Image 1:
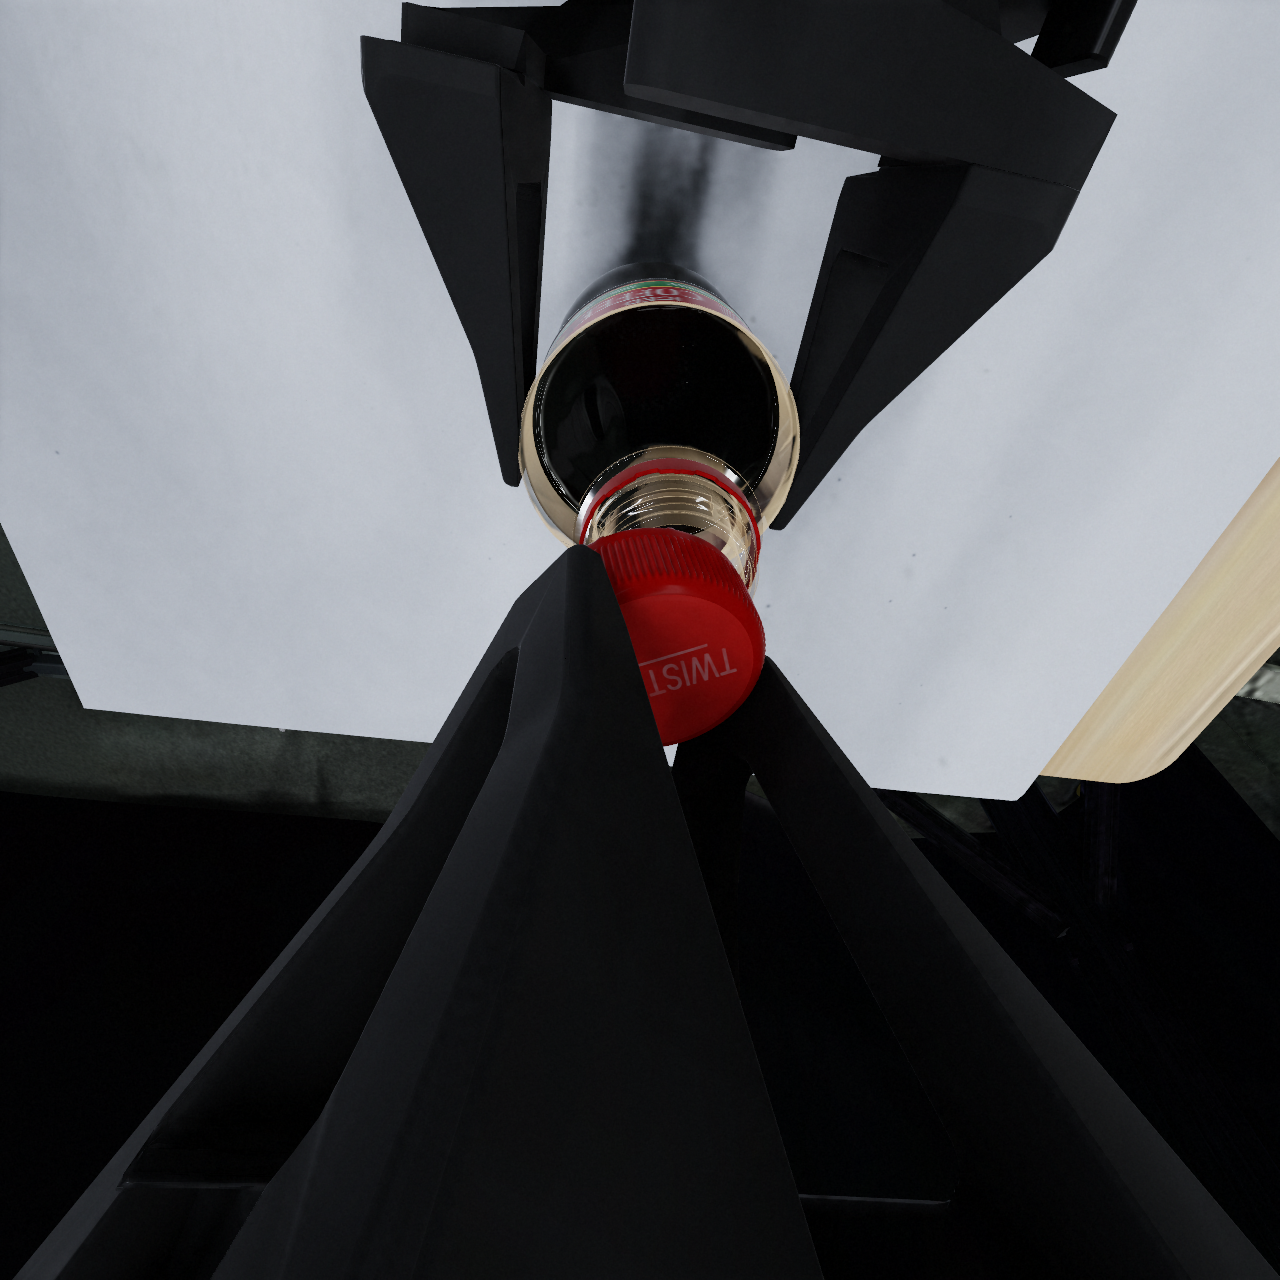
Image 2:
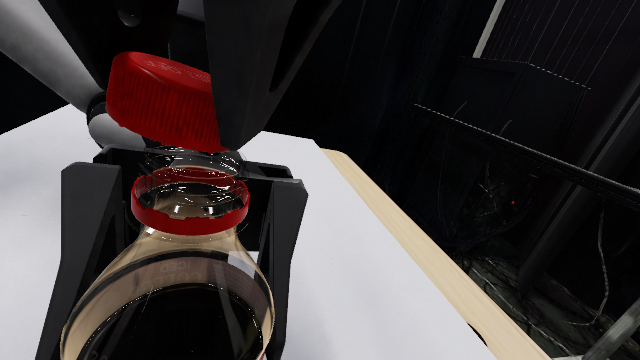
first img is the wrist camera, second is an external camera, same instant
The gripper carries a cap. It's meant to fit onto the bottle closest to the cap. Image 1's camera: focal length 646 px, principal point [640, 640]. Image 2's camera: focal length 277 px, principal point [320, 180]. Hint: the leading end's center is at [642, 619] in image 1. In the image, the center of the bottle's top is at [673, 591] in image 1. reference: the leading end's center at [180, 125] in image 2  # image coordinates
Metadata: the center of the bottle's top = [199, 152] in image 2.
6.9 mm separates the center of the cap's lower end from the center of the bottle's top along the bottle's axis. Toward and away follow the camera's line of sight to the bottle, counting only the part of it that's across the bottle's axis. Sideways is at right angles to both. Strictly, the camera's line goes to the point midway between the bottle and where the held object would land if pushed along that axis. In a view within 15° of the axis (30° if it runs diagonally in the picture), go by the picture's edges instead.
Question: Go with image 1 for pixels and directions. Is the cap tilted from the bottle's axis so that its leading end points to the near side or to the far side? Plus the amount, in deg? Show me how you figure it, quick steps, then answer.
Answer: Leading end at [642, 619]
10 mm back along its center line: [654, 663]
If it were straight, that would be at [643, 662]
The difference has a component of 3.1 px to the far side
At about 6.08 px/mm, that's 3.1 / 6.08 = 0.5 mm
Its tail end leans asin(0.5 / 10) = 3° that way, so its leading end points to the near side
=> 3° to the near side
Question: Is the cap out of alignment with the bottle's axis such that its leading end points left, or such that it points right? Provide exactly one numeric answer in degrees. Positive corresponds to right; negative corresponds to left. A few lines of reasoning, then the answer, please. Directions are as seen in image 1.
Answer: Leading end at [642, 619]
10 mm back along its center line: [654, 663]
If it were straight, that would be at [643, 662]
The difference has a component of 11.0 px right
At about 7.68 px/mm, that's 11.0 / 7.68 = 1.4 mm
Its tail end leans asin(1.4 / 10) = 8° that way, so its leading end points left
=> -8
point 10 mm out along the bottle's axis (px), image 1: [677, 629]
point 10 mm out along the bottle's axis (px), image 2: [202, 116]
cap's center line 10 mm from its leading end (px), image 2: [190, 86]
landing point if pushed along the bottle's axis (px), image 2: [179, 151]
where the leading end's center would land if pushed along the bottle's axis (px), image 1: [641, 593]
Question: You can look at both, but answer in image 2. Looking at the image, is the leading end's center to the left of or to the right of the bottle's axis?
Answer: left
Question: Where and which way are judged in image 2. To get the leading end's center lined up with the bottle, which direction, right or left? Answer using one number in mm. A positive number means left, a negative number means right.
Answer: -4.7
